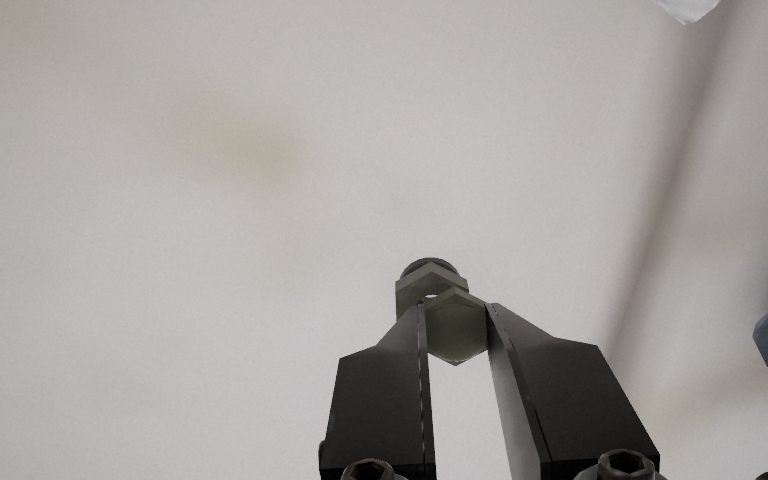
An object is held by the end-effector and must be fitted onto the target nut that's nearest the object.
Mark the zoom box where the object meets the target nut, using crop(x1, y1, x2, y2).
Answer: crop(360, 210, 580, 430)
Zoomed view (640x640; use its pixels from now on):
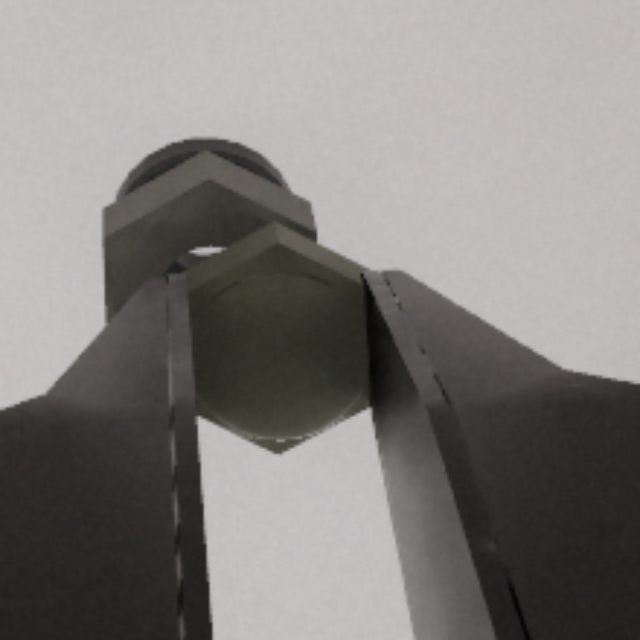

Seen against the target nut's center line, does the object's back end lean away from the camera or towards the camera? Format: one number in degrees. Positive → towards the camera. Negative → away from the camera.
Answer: 0

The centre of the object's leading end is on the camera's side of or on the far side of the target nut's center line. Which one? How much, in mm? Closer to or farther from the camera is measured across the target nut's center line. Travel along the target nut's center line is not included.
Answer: far side, 1.5 mm

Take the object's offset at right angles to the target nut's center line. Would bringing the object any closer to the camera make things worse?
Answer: No

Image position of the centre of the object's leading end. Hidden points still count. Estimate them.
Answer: (273, 322)

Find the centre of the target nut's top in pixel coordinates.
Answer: (212, 296)

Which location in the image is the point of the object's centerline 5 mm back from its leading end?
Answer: (279, 358)

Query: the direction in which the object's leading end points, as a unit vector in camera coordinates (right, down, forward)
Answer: [0.02, -0.35, 0.94]

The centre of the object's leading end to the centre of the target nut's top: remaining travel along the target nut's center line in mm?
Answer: 1.9 mm

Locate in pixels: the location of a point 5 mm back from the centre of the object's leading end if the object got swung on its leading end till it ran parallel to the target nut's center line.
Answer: (279, 358)

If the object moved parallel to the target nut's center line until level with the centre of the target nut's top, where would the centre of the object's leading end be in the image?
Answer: (271, 309)
